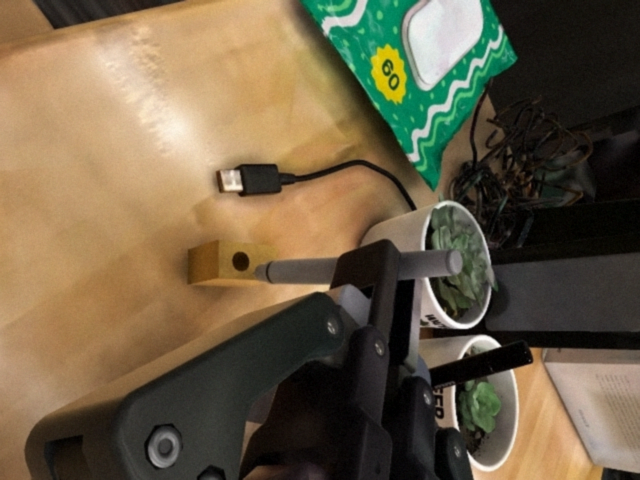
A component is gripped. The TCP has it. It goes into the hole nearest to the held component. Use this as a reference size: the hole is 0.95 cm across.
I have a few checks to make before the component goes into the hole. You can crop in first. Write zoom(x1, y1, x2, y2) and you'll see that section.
zoom(220, 200, 320, 300)
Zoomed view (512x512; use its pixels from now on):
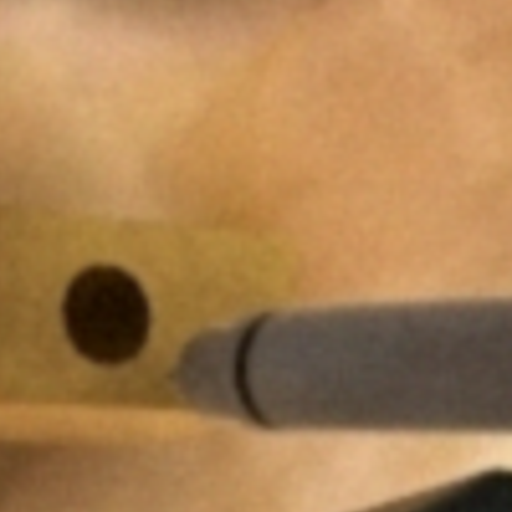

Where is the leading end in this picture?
[168, 376]

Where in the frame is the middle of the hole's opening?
[107, 314]

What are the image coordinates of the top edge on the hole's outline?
[95, 263]

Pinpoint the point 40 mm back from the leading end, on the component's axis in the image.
[471, 360]

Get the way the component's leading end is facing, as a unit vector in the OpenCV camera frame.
[-0.69, 0.08, 0.71]

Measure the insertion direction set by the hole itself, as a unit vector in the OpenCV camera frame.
[-0.67, 0.17, 0.72]

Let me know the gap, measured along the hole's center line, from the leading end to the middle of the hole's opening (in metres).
0.0041 m

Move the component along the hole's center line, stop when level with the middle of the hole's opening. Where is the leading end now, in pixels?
[142, 381]

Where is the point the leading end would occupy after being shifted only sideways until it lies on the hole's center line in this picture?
[132, 308]

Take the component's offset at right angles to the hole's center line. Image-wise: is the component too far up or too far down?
Too far down

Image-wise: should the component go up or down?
Up

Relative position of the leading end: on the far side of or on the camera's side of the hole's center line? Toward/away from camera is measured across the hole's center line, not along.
far side

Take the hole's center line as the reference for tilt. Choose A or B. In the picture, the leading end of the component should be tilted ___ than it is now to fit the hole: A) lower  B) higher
A
